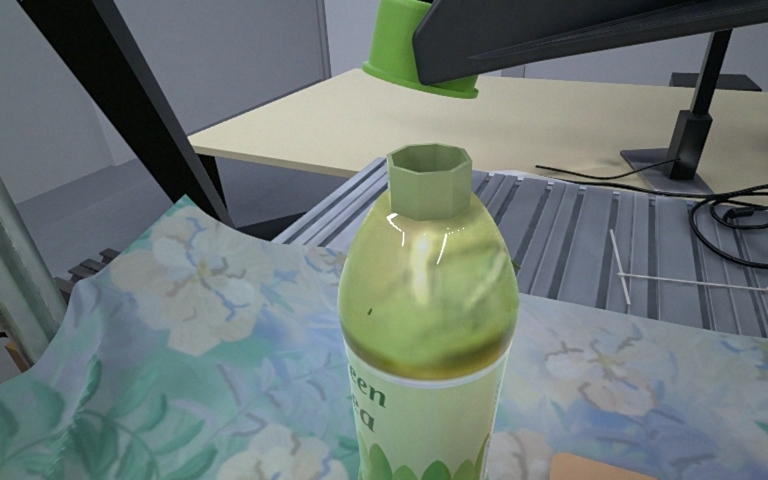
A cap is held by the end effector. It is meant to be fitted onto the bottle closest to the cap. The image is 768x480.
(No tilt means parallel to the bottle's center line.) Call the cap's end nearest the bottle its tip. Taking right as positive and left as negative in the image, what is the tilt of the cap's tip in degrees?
-14°

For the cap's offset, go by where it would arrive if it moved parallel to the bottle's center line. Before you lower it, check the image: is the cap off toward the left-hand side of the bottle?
Yes

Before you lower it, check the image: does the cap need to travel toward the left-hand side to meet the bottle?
No

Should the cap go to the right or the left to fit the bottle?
It should go to the right.

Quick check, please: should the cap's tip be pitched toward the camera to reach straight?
No
